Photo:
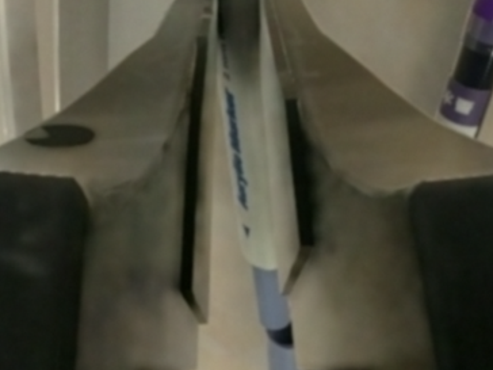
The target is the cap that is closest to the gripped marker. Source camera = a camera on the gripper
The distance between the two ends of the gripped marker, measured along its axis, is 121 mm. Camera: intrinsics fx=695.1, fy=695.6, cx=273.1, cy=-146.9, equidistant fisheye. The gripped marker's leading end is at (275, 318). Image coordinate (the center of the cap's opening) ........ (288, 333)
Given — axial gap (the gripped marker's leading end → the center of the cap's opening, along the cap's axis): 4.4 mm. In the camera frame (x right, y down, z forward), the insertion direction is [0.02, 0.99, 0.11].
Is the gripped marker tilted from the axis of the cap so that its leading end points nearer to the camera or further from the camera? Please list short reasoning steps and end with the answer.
If it were straight, the gripped marker would be seen about 45° from end-on
It's seen about 40° from end-on
Its tail end leans 45 - 40 = 5° nearer to the camera, so its leading end points further from the camera
Final answer: Further

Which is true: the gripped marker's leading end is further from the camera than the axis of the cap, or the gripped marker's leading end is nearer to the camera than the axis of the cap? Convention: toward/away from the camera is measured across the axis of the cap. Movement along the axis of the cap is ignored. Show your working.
Leading end at (275, 318), cap at (288, 333)
Gap along the axis ≈ 4.4 mm
Pushed straight in, it lands at (275, 328)
Its miss has a component of 5.4 px further from the camera
Scale that way ≈ 2.3 px/mm
Offset = 5.4 / 2.3 = 2.3 mm
Final answer: Further

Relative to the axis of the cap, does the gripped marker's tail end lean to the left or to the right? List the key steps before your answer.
Leading end at (275, 318)
50 mm back along its center line: (259, 192)
If it were straight, that would be at (270, 181)
The difference has a component of 10.7 px to the left
At about 4.01 px/mm, that's 10.7 / 4.01 = 2.7 mm
Its tail end leans asin(2.7 / 50) = 3° that way, so its leading end points to the right
Final answer: Left
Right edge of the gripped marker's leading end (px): (291, 317)
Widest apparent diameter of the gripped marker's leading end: 32 px
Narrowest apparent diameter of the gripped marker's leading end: 23 px
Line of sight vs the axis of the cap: 44°
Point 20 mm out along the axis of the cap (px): (287, 284)
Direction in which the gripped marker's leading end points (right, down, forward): [0.08, 0.98, 0.20]
